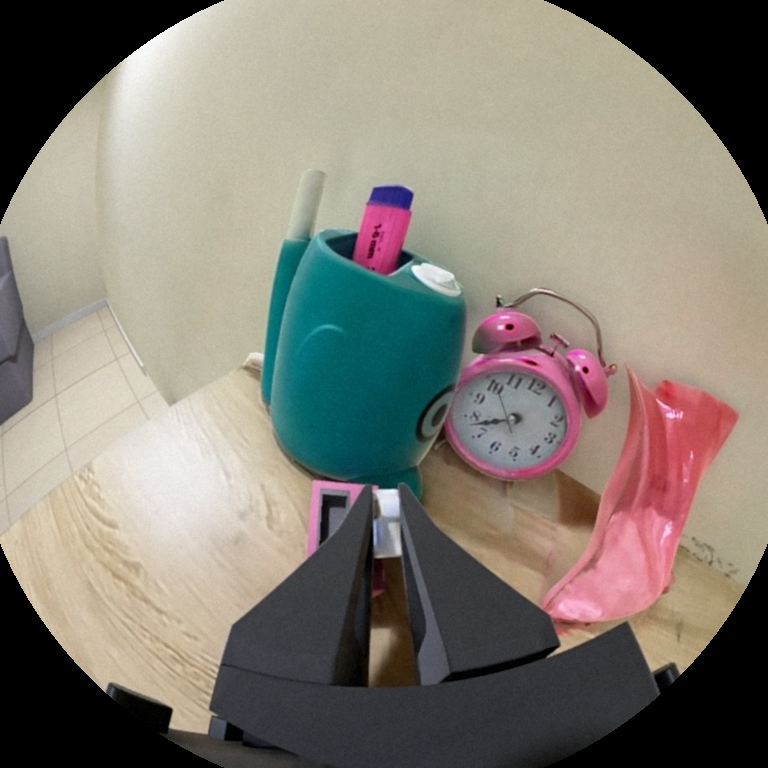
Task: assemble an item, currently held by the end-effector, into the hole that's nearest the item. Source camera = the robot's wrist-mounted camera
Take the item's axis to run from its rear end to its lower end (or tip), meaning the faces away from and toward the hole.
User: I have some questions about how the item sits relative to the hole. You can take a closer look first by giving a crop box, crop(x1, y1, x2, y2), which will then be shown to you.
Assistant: crop(250, 390, 460, 600)
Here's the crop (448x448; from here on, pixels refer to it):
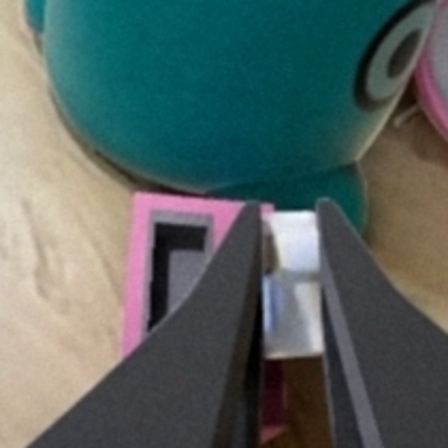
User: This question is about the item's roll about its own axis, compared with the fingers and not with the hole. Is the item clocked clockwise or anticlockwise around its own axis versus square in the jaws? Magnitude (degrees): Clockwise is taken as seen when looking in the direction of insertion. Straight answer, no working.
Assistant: 2 degrees anticlockwise
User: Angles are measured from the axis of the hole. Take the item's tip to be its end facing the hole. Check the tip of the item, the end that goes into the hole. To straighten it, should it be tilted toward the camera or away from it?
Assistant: Toward the camera
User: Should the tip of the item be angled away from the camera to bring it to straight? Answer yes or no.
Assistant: no
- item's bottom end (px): (287, 289)
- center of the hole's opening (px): (179, 283)
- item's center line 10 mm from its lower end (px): (295, 278)
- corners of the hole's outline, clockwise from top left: (154, 221), (208, 226), (207, 350), (146, 346)
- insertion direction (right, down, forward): [-0.22, 0.75, 0.62]
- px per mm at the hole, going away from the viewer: 4.6
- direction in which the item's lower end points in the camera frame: [-0.14, 0.63, 0.76]
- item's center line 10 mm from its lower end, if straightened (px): (300, 268)
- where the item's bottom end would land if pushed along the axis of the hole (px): (277, 305)
